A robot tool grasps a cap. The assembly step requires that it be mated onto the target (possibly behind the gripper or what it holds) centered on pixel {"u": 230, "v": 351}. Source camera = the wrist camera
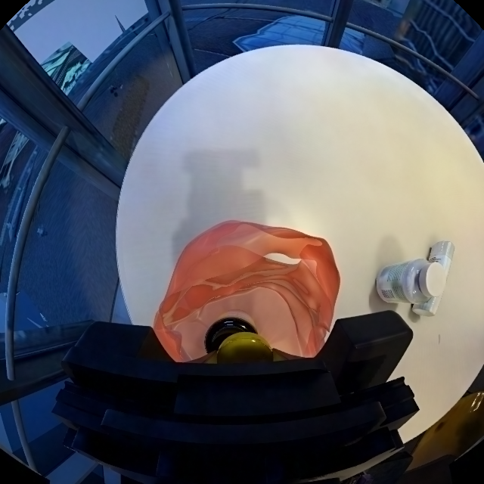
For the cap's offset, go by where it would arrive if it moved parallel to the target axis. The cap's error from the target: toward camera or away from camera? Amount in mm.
Toward camera, 1.3 mm.

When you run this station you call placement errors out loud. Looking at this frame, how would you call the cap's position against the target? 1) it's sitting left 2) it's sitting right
2

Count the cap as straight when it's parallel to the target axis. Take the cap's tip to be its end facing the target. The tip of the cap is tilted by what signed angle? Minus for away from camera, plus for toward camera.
+8°

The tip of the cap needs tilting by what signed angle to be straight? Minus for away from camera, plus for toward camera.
-8°

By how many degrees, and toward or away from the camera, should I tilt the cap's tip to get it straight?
8 degrees, away from the camera.
